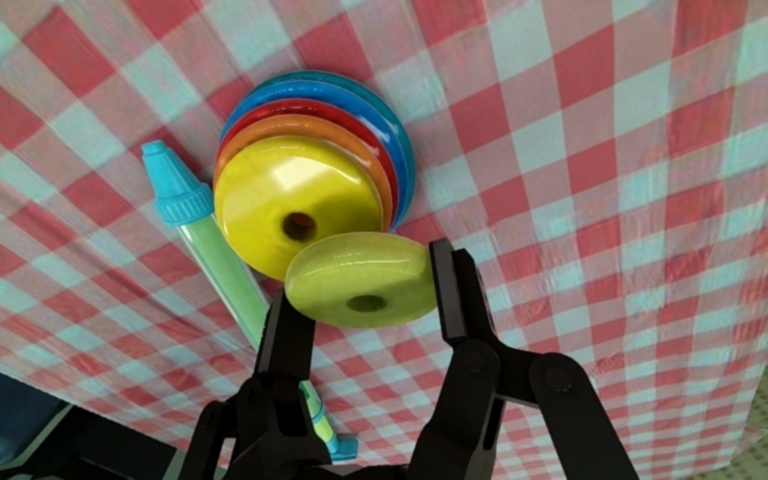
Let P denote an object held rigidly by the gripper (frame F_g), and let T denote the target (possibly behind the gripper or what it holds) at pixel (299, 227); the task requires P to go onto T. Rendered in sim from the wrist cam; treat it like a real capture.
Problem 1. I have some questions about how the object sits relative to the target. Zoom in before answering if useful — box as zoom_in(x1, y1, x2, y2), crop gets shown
zoom_in(70, 0, 540, 470)
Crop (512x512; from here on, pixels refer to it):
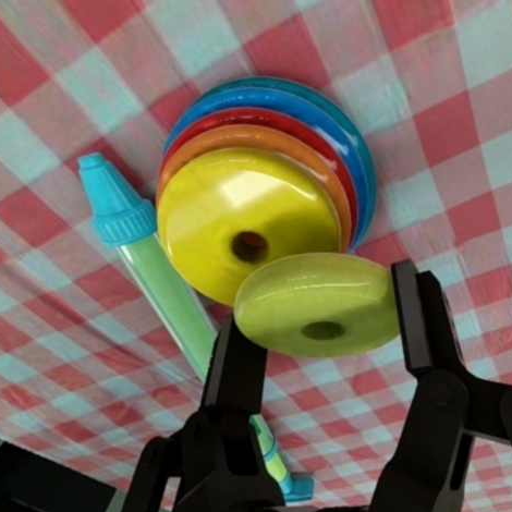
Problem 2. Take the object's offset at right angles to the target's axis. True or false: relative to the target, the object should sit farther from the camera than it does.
False
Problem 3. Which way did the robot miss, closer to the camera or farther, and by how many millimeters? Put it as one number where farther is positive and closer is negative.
+6.6 mm
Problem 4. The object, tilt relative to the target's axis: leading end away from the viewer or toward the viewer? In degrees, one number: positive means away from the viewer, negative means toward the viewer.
-19
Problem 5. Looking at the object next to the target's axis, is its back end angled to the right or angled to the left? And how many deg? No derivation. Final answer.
6° right
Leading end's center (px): [323, 298]
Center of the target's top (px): [249, 247]
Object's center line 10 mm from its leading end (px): [323, 320]
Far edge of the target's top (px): [240, 310]
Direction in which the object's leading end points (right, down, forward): [-0.03, -0.80, 0.60]
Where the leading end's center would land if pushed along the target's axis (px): [324, 276]
